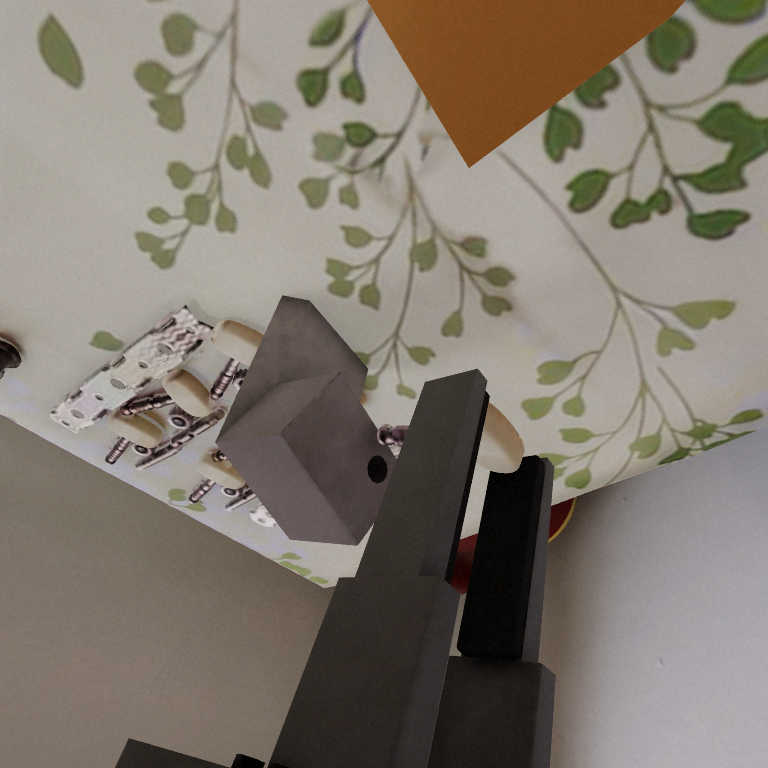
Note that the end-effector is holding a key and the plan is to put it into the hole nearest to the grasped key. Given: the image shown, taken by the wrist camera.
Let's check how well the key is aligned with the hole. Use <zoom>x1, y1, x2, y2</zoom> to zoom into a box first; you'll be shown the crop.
<zoom>290, 370, 460, 540</zoom>
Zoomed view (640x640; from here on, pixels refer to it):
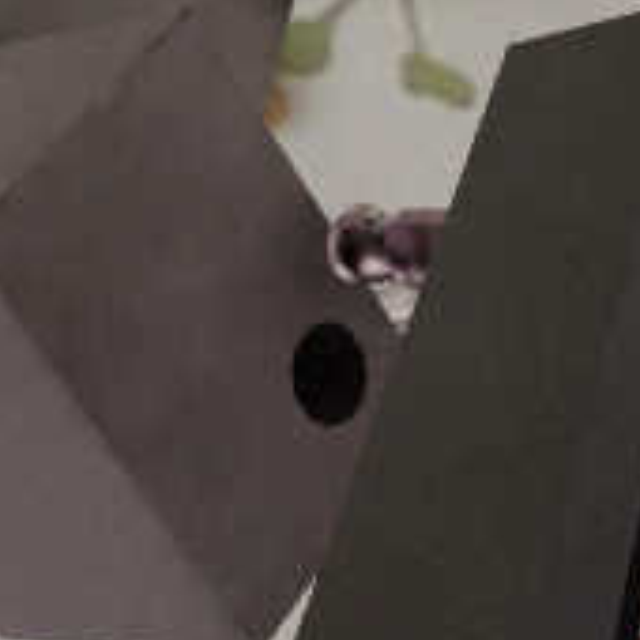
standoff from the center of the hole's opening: 1 mm
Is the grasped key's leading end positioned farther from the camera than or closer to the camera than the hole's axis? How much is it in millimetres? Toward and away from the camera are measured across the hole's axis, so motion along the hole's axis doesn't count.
2 mm farther
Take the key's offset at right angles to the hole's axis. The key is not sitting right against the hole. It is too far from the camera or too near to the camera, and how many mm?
Too far from the camera, by 2 mm.
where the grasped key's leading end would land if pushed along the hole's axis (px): (343, 246)
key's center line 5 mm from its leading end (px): (404, 246)
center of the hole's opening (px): (329, 374)
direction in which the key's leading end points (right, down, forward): [-0.71, 0.06, 0.70]
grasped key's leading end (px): (352, 246)
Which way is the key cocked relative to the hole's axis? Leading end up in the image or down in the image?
up
